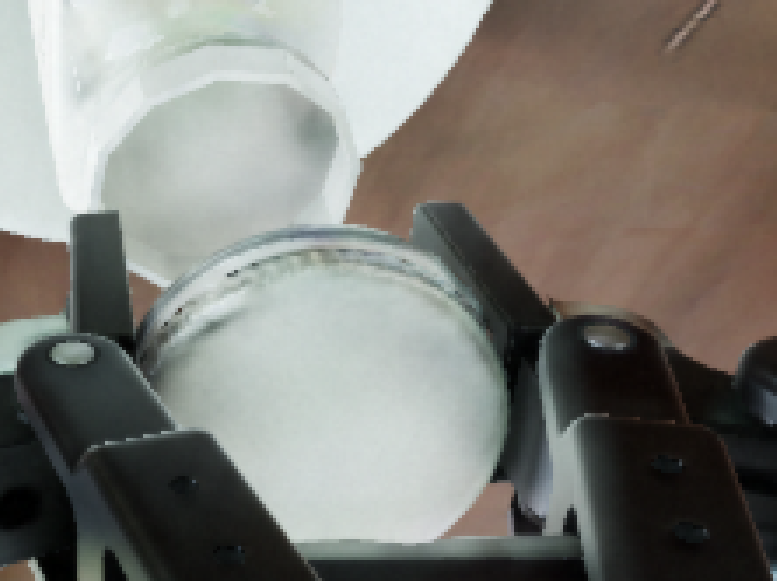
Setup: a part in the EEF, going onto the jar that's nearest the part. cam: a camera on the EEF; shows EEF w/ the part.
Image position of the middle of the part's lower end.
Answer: (304, 392)
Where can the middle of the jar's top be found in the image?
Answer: (224, 189)
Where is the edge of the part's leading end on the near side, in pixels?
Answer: (253, 231)
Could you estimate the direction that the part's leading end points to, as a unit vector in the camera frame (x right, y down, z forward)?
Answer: [-0.01, -0.48, 0.88]
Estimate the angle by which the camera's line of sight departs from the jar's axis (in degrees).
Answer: 39 degrees
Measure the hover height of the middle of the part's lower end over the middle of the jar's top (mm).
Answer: 37 mm
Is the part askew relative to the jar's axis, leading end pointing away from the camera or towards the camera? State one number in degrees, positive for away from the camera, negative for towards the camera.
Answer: +16
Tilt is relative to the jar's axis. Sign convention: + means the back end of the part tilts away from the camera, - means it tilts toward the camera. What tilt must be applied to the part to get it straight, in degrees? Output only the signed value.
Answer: +16
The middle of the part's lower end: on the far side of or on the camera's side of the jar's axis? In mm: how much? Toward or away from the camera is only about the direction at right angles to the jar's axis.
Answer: Far side, 3 mm
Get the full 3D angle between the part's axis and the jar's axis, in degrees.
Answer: 16 degrees
